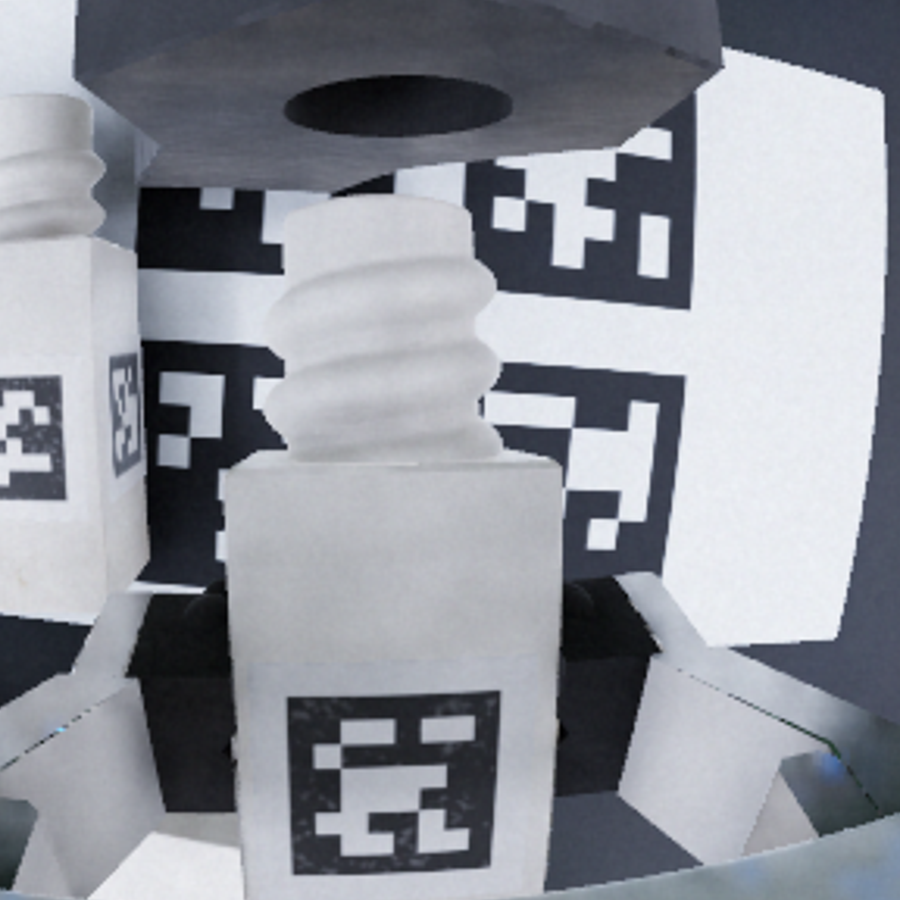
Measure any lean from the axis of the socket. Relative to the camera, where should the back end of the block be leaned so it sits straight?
Away from the camera

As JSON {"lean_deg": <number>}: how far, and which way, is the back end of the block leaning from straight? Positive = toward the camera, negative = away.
{"lean_deg": 6.2}

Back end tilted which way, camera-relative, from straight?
Toward the camera.

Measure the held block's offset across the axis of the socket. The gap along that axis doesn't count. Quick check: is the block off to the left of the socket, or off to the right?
It's off to the left.

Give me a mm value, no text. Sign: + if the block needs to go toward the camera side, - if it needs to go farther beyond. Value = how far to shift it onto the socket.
-3.7
